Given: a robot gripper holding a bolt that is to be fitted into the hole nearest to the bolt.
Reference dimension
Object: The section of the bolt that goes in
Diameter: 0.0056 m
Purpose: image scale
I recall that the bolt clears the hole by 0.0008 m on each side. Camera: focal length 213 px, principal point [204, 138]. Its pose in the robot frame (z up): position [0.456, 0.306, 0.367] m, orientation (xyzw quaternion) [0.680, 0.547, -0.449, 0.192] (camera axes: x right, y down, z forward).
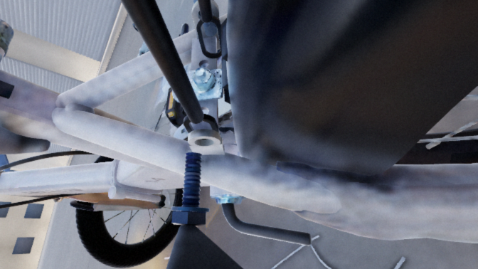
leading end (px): [193, 154]
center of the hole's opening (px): [204, 142]
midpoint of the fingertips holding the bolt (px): [183, 243]
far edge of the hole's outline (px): [204, 146]
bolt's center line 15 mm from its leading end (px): [190, 200]
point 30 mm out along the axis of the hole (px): [202, 231]
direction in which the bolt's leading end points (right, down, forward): [0.04, -0.95, 0.32]
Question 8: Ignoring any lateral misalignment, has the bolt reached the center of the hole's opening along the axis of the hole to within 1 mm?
no
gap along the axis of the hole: 0.63 cm
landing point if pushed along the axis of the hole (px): [194, 137]
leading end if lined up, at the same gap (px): [203, 159]
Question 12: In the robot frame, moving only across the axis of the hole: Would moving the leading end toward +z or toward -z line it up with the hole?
-z
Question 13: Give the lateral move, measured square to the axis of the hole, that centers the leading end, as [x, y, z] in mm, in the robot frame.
[0.1, -1.8, -5.4]
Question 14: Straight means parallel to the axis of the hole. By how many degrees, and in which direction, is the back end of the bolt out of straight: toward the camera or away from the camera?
5°, away from the camera
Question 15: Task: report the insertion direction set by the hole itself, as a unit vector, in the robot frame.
[-1.00, 0.01, -0.02]
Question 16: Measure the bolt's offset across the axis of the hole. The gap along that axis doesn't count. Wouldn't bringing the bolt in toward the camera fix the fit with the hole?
No
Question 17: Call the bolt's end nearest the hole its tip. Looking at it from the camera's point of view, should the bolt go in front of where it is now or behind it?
behind
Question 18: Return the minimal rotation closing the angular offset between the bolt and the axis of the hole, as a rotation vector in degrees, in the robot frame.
[0, -2, 4]
